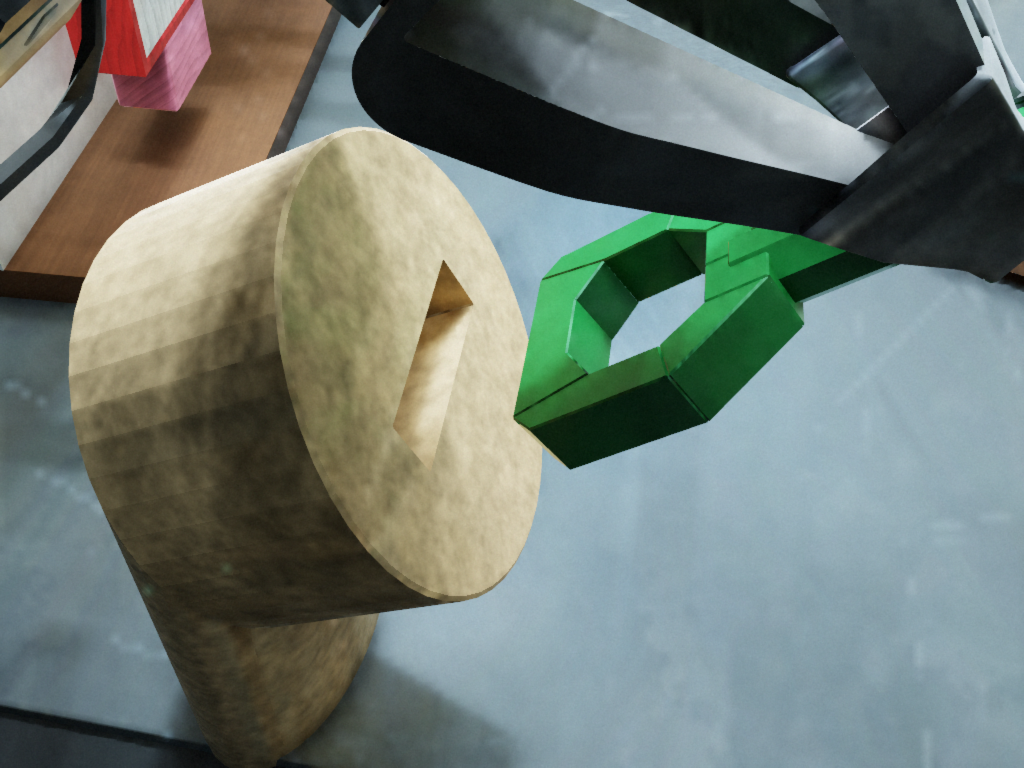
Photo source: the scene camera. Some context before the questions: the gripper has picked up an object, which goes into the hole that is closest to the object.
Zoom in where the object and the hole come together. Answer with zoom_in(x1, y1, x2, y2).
zoom_in(300, 120, 900, 720)
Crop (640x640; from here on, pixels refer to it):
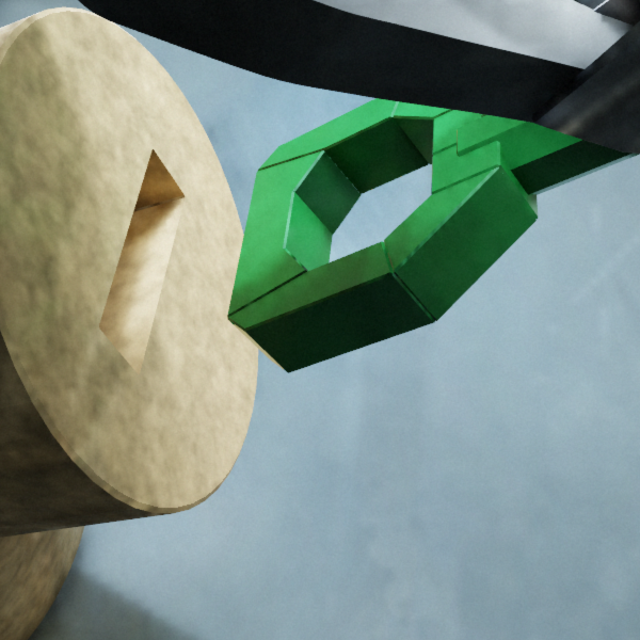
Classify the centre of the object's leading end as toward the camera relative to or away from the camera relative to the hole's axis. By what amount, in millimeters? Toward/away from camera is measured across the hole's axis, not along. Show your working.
Leading end at [262, 261], hole at [146, 255]
Gap along the axis ≈ 19.1 mm
Pushed straight in, it lands at [158, 286]
Its miss has a component of 4.1 px away from the camera
Scale that way ≈ 2.96 px/mm
Offset = 4.1 / 2.96 = 1.4 mm
=> 1.4 mm away
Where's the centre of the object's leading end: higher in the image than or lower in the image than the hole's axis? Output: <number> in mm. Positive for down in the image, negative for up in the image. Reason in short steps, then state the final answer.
Leading end at [262, 261], hole at [146, 255]
Gap along the axis ≈ 19.1 mm
Pushed straight in, it lands at [158, 286]
Its miss has a component of 33.8 px down in the image
Scale that way ≈ 6.12 px/mm
Offset = 33.8 / 6.12 = 5.5 mm
=> +5.5
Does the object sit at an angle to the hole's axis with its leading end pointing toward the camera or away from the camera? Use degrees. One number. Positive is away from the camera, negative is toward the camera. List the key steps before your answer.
If it were straight, the object would be seen about 67° from end-on
It's seen about 60° from end-on
Its rear end leans 67 - 60 = 7° toward the camera, so its leading end points away from the camera
=> +7
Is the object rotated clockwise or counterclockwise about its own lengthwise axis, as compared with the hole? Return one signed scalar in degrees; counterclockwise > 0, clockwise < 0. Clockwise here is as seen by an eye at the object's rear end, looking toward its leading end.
0
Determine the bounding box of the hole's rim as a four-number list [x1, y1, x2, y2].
[98, 148, 185, 375]
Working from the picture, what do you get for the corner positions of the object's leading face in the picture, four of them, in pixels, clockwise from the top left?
[256, 164], [295, 207], [269, 368], [224, 325]
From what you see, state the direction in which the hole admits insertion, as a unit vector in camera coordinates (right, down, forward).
[-0.88, 0.21, 0.42]
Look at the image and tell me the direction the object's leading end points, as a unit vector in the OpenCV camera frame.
[-0.78, 0.33, 0.54]
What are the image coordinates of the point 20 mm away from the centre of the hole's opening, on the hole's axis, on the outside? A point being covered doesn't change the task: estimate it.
[255, 226]
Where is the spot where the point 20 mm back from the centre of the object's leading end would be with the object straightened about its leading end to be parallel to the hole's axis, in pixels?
[383, 231]
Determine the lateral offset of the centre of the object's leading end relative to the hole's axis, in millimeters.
5.7
